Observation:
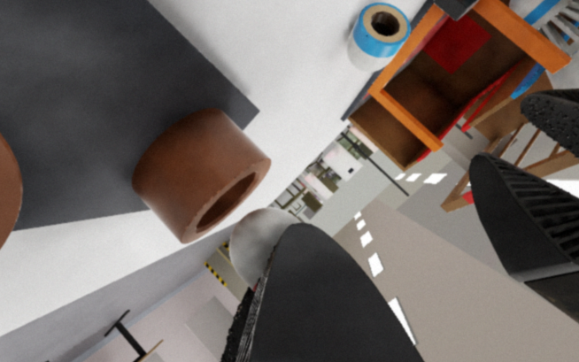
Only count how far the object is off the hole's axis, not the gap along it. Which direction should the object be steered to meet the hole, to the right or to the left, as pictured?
It should be steered to the right.

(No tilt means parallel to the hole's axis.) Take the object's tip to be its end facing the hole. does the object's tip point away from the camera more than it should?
yes
